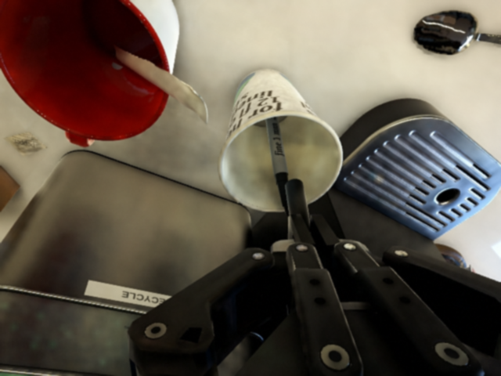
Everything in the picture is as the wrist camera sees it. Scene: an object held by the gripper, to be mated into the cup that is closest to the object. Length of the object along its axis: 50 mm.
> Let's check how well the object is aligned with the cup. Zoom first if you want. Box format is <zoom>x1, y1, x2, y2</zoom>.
<zoom>150, 80, 370, 300</zoom>
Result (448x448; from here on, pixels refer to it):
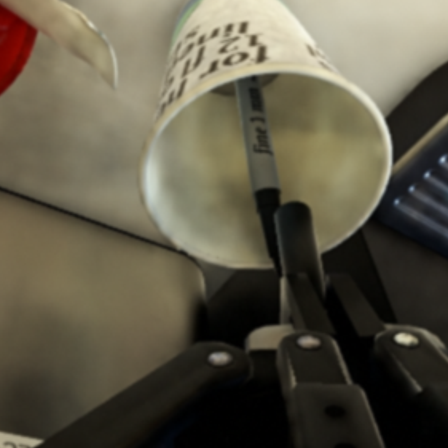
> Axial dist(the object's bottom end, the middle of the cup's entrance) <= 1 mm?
no
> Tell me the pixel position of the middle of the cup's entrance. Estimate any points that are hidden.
(265, 182)
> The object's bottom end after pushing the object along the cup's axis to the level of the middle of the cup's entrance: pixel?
(283, 178)
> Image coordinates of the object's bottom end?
(293, 215)
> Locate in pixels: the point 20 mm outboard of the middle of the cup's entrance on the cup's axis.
(273, 219)
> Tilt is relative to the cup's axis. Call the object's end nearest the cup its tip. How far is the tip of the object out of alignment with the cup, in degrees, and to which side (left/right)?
3 degrees, right
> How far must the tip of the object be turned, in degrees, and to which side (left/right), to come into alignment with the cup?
3 degrees, left
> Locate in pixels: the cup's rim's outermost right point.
(384, 151)
